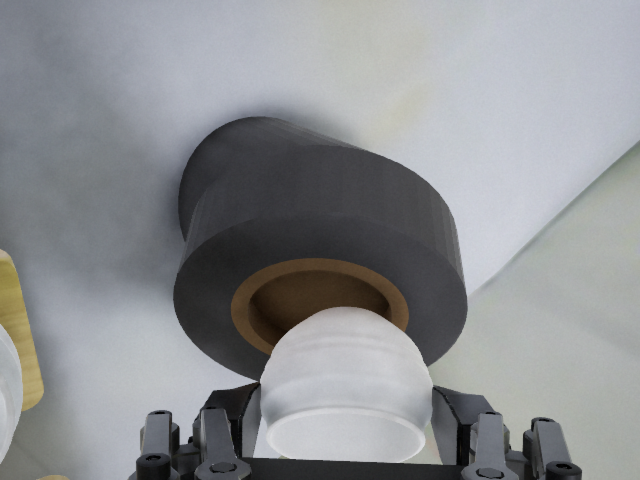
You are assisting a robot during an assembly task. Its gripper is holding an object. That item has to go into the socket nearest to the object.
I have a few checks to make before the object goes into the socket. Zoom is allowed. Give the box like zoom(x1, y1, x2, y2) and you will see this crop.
zoom(200, 140, 540, 480)
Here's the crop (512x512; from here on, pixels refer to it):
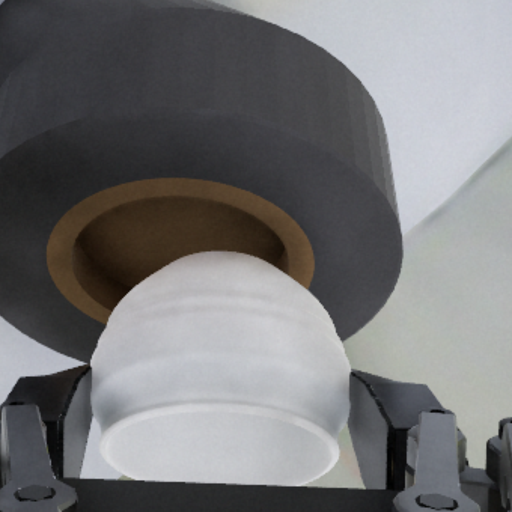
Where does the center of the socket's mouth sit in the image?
(179, 267)
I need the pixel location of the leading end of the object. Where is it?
(221, 282)
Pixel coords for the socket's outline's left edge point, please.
(71, 263)
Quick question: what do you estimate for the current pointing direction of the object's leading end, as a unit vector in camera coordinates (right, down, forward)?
[0.04, -0.79, 0.62]
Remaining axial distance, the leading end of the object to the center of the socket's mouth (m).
0.0046 m
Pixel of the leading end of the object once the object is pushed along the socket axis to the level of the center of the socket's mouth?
(221, 267)
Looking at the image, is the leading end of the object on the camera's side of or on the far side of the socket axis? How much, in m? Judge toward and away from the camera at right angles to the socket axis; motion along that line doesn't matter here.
0.0006 m to the camera's side
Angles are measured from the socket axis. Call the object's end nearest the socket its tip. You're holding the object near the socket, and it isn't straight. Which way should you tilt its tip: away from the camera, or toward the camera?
away
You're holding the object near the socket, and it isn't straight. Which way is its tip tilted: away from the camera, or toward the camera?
toward
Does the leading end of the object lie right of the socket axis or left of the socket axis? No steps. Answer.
Right
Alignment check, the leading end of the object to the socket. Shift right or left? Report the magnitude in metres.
0.0107 m left
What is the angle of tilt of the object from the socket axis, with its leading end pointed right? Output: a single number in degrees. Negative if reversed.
-0.1
